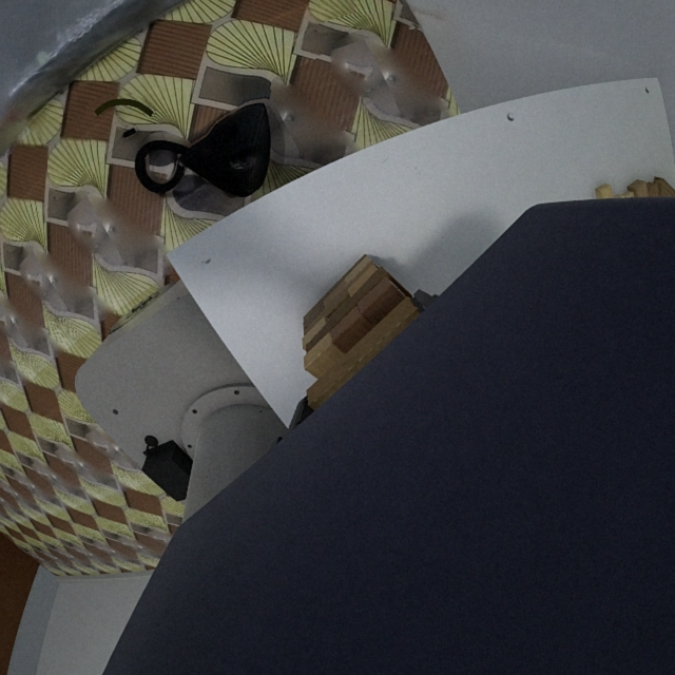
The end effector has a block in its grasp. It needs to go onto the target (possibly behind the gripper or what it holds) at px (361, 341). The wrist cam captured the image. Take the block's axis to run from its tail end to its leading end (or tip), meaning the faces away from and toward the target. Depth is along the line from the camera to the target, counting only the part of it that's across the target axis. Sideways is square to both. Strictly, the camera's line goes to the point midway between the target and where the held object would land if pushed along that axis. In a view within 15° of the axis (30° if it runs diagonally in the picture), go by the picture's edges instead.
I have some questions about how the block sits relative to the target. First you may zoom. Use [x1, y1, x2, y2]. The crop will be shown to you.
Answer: [270, 280, 440, 450]
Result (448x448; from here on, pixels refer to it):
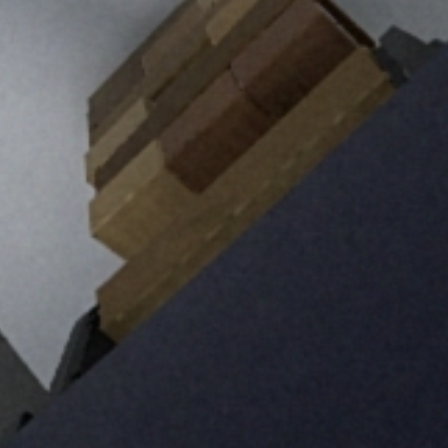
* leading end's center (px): (262, 207)
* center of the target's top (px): (241, 161)
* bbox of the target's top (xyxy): [161, 89, 318, 228]
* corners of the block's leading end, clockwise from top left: (93, 290), (361, 41), (435, 119), (176, 347)
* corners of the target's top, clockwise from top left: (161, 166), (241, 89), (318, 156), (240, 228)
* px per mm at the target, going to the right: 5.0
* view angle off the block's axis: 34°
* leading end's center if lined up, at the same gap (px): (262, 215)
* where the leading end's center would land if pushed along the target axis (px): (241, 154)
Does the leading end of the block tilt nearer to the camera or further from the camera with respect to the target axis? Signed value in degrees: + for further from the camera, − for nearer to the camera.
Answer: -1
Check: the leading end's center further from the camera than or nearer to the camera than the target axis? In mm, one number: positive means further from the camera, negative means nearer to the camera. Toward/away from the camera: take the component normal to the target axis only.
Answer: -1.6
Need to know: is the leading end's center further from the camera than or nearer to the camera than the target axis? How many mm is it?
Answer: 1.6 mm nearer
